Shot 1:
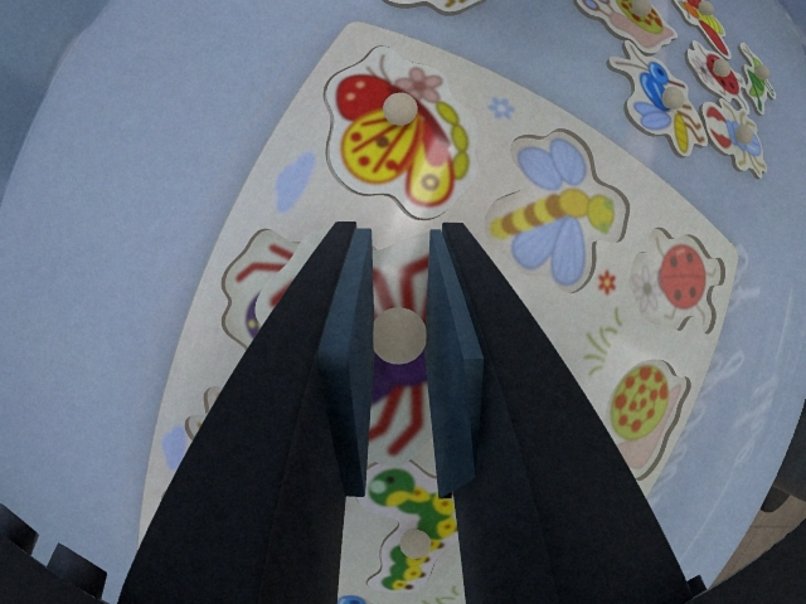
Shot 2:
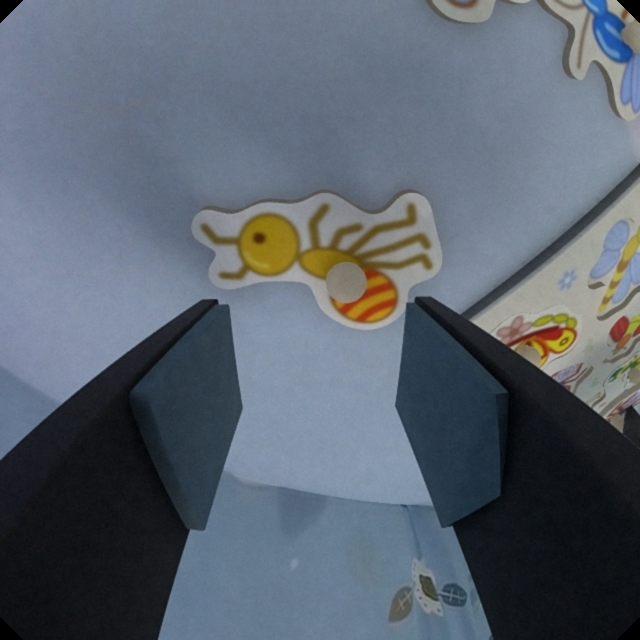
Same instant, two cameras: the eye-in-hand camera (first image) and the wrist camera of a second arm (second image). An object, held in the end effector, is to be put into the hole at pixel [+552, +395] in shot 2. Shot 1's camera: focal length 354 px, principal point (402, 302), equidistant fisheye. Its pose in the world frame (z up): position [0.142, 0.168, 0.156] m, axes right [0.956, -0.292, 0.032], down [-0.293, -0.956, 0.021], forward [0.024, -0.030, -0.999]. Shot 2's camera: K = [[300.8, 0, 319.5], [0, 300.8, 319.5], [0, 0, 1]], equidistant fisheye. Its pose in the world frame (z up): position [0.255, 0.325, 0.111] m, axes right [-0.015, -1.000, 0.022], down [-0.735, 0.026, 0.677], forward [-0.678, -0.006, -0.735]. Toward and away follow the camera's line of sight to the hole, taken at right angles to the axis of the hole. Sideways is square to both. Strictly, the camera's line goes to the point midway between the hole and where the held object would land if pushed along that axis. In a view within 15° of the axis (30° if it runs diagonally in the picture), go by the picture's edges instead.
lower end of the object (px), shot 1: (389, 347)
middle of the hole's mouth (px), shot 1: (306, 308)
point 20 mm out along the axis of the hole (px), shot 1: (290, 311)
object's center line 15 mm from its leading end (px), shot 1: (387, 358)
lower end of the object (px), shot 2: (611, 413)
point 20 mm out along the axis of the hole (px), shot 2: (563, 420)
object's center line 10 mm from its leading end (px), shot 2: (618, 427)
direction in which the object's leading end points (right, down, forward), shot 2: [-0.02, -0.69, 0.73]
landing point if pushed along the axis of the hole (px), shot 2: (586, 368)
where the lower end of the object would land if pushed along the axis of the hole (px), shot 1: (389, 332)
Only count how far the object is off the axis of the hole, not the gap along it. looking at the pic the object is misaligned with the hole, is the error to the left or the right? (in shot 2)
to the right
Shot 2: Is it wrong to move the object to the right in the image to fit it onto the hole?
Yes
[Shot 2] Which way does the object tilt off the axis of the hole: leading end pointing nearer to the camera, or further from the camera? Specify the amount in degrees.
0 degrees
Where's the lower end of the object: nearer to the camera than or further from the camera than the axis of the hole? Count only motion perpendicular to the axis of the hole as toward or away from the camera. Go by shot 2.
nearer
